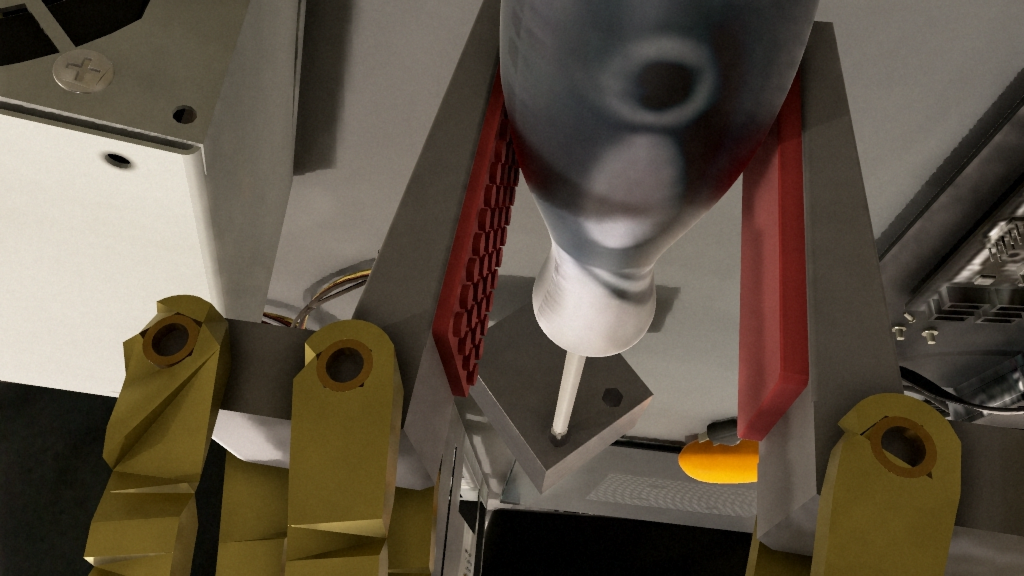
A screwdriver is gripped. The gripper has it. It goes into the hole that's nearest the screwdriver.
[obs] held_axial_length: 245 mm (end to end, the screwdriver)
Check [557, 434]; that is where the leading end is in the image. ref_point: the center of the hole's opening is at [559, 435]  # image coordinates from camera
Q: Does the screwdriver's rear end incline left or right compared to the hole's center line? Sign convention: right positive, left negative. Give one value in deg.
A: 0

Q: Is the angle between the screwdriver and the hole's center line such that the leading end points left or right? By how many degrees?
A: 0°

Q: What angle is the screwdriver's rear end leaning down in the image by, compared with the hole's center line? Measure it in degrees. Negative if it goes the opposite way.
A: 0

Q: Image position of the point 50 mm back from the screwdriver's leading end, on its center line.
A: [566, 396]

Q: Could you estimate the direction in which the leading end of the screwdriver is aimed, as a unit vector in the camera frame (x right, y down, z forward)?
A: [0.00, 0.44, 0.90]

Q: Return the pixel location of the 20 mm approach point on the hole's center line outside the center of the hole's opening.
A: [562, 421]

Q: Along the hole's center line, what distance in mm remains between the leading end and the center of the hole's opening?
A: Unclear from nearly end-on: roughly 0 to 20 mm. A side view would help.

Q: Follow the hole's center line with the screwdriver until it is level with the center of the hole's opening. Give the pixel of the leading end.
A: [557, 435]

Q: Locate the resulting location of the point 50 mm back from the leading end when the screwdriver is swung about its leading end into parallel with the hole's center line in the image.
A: [567, 397]

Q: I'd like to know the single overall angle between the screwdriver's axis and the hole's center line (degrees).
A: 0°
